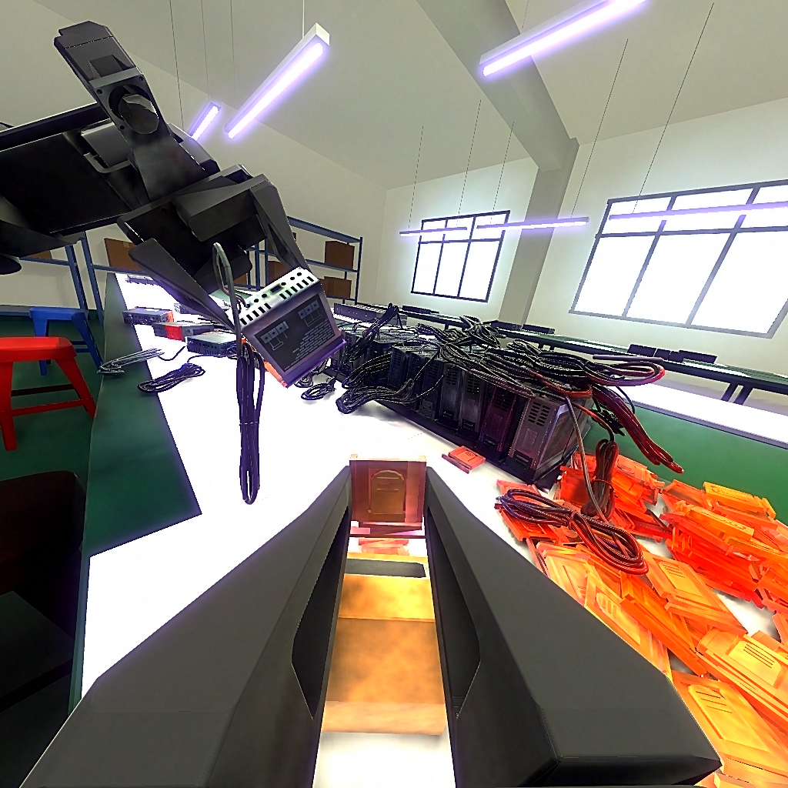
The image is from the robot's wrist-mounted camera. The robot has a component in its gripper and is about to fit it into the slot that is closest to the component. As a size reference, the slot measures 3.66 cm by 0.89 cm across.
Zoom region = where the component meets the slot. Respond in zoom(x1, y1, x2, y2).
zoom(300, 410, 480, 590)
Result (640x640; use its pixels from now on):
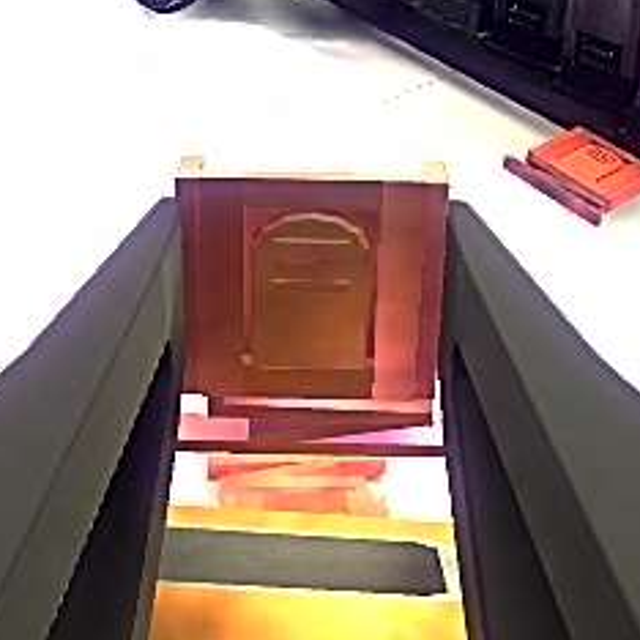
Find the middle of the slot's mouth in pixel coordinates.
(289,560)
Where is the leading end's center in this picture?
(306,441)
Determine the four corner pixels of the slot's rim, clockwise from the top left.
(139,524), (436,543), (449,597), (127,578)
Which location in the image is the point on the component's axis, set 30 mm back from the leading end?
(311,218)
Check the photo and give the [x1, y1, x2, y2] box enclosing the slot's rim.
[127, 524, 449, 597]
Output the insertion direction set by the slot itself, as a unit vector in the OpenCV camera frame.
[-0.11, 0.99, 0.05]
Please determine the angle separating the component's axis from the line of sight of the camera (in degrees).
45°
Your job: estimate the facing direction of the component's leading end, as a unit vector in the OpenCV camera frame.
[-0.03, 0.96, 0.29]
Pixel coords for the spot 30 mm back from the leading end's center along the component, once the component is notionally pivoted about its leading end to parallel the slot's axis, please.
(334,191)
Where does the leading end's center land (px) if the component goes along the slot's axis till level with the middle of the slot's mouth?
(293,561)
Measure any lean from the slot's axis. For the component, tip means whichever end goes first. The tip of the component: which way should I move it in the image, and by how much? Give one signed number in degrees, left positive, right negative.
4°
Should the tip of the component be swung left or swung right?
It should be swung left.
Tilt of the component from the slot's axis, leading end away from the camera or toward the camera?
Away
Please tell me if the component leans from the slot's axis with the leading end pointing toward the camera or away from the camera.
Away
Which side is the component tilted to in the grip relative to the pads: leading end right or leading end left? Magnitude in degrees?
0°
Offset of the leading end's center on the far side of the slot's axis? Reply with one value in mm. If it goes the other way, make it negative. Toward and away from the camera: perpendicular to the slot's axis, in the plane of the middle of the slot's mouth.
-0.1
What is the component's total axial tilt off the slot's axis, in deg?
14°
